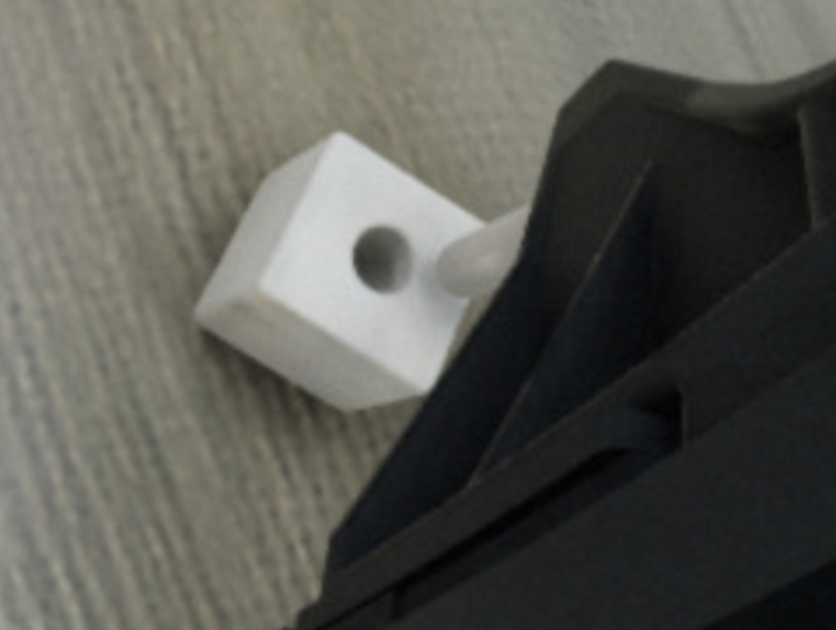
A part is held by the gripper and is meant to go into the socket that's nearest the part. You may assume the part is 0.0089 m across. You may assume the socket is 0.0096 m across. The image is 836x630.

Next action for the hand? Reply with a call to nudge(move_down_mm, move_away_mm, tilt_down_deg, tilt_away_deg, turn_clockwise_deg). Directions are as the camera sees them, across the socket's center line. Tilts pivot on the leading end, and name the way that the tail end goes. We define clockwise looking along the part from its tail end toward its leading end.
nudge(-5.7, -9.5, 1, 2, 0)
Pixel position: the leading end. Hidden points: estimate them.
[462, 270]
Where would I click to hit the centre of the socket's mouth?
[385, 259]
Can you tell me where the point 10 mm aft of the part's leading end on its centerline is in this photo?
[495, 255]
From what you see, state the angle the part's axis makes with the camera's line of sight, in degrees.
30
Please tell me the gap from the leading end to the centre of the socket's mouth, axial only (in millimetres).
2.9
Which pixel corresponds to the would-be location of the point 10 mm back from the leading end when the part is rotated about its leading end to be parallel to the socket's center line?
[498, 256]
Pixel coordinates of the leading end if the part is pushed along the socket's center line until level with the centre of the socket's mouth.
[452, 273]
